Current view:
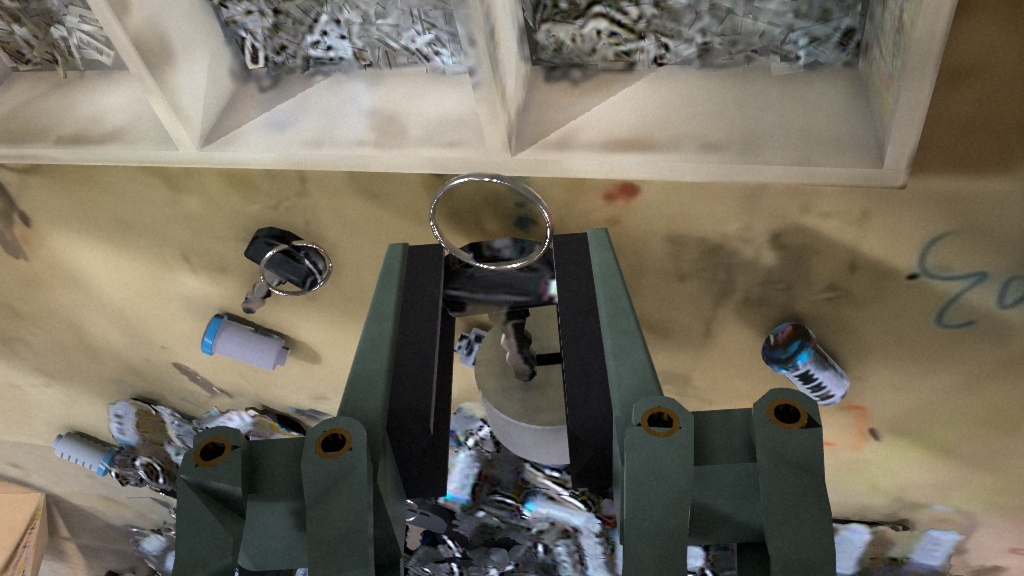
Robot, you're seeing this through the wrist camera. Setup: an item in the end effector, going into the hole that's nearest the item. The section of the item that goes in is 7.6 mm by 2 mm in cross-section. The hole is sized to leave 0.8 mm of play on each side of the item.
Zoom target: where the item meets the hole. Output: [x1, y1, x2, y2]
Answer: [450, 290, 590, 430]
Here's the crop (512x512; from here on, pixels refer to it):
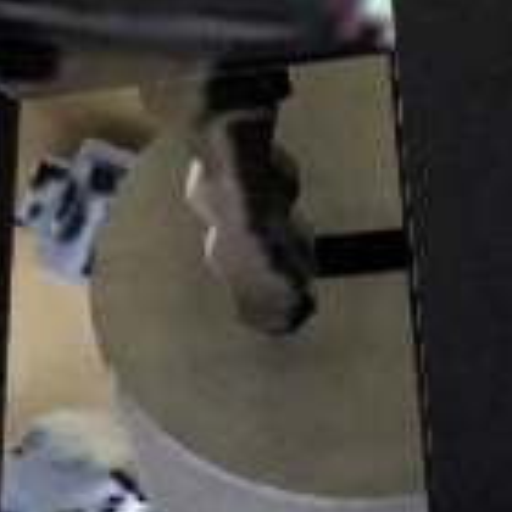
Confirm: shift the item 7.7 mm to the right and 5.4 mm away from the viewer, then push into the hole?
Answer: Not yet. Swing the item's tail end 6° away from the viewer, pivoting on its leading end. Then make that move, and guide it straight in.
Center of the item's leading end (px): (281, 323)
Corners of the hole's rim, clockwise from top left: (312, 238), (435, 226), (437, 265), (314, 276)
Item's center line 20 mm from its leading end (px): (241, 175)
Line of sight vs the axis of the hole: 37°
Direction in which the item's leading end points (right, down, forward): [0.15, 0.58, 0.80]
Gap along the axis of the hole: 1.0 mm
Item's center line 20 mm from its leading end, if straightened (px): (241, 149)
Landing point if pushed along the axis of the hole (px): (283, 331)
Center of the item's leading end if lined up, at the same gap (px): (373, 243)
